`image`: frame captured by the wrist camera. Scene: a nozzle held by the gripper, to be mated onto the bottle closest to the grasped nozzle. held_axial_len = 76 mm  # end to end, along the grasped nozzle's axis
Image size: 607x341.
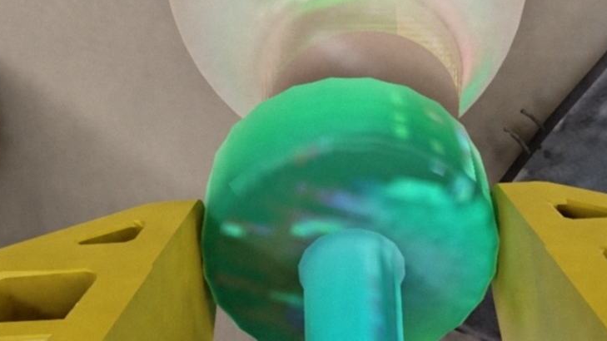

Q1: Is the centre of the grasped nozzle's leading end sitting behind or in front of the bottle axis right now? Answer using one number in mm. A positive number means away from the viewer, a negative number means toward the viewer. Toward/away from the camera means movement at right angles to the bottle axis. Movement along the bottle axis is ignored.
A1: 2.6
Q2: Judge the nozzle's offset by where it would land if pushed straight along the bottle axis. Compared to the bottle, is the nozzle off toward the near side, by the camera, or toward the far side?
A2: Toward the far side, 2.6 mm.
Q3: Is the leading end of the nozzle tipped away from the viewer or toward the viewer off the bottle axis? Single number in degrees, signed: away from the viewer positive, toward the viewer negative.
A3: 1
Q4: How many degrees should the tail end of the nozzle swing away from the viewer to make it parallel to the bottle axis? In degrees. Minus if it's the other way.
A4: 1
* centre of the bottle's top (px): (364, 114)
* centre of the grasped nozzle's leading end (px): (346, 193)
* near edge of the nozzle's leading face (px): (334, 74)
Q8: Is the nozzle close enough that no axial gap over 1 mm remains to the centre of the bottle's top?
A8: no
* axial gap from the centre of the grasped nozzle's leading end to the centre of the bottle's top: 12.4 mm
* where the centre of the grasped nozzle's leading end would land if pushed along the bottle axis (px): (342, 133)
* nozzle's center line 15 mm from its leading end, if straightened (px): (353, 285)
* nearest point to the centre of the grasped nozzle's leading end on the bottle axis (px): (371, 173)
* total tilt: 1°
